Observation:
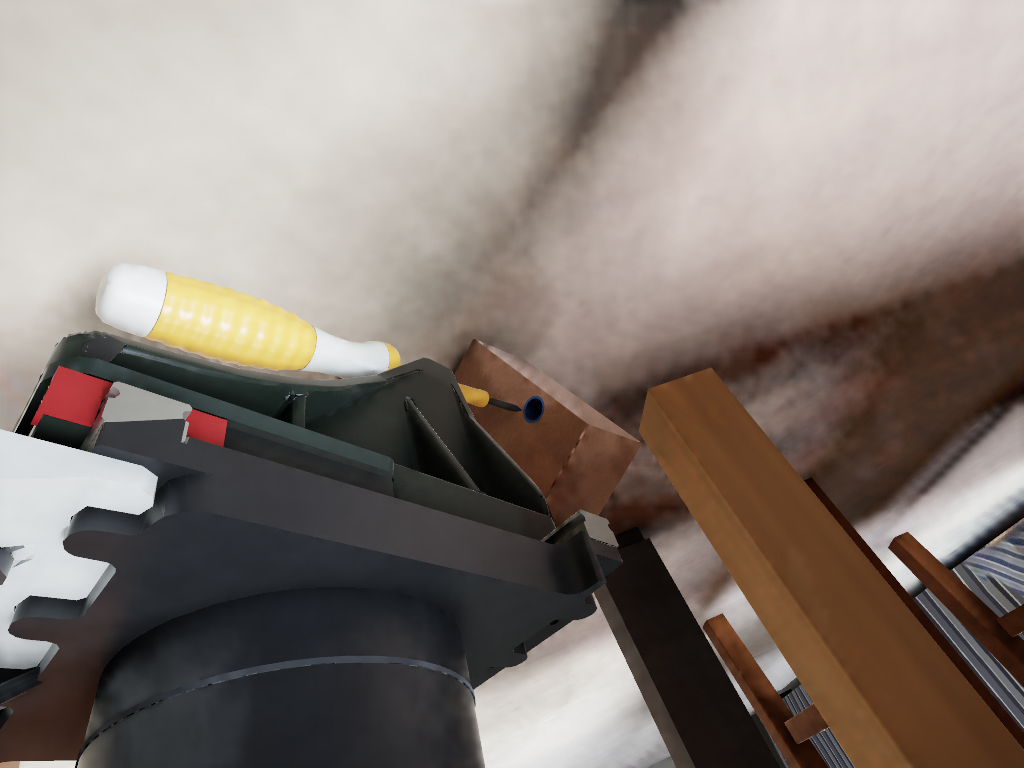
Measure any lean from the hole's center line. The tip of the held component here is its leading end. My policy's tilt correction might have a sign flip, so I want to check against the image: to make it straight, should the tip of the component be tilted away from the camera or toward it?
The tip should be tilted toward the camera.
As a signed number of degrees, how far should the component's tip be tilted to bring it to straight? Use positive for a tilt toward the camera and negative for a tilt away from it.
+3°
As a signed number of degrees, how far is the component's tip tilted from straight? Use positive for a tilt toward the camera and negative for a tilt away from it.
-3°
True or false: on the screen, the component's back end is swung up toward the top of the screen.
False
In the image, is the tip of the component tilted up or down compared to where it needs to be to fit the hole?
up
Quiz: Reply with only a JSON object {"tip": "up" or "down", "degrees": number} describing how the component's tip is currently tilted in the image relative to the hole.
{"tip": "up", "degrees": 2}
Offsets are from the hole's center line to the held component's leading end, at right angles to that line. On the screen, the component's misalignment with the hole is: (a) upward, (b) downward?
(b) downward
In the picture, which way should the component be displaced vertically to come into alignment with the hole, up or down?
Up
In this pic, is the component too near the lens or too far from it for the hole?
Too far
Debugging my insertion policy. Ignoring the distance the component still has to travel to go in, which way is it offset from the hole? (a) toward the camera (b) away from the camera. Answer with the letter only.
b
